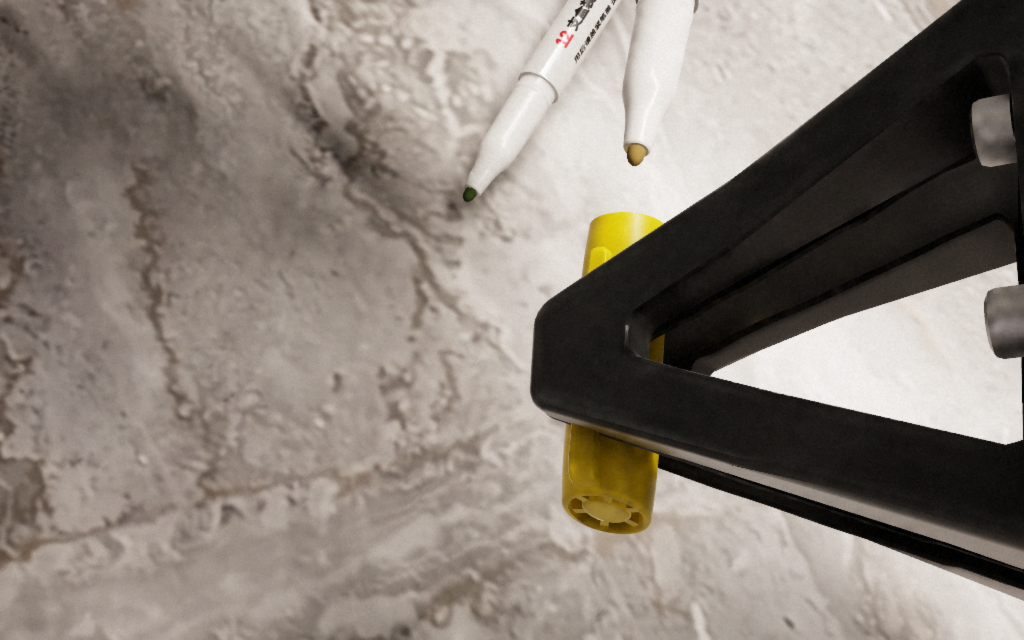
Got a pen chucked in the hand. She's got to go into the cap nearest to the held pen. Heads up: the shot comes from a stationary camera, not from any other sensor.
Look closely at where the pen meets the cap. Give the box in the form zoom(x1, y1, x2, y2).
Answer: zoom(470, 10, 780, 320)
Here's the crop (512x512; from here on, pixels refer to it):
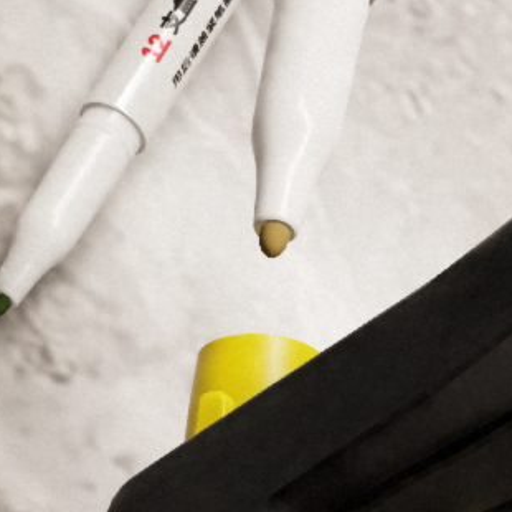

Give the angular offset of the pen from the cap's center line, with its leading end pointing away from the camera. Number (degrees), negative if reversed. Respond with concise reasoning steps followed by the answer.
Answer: Leading end at [270, 256]
20 mm back along its center line: [305, 82]
If it were straight, that would be at [285, 54]
The difference has a component of 22.5 px away from the camera
At about 6.0 px/mm, that's 22.5 / 6.0 = 3.8 mm
Its tail end leans asin(3.8 / 20) = 11° that way, so its leading end points towards the camera
So: -11
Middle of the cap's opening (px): [261, 360]
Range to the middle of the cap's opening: 17.7 cm
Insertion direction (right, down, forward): [-0.10, 0.94, -0.33]
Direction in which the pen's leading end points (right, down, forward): [-0.21, 0.85, -0.49]
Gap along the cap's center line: 9.8 mm
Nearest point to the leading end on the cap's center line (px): [269, 256]
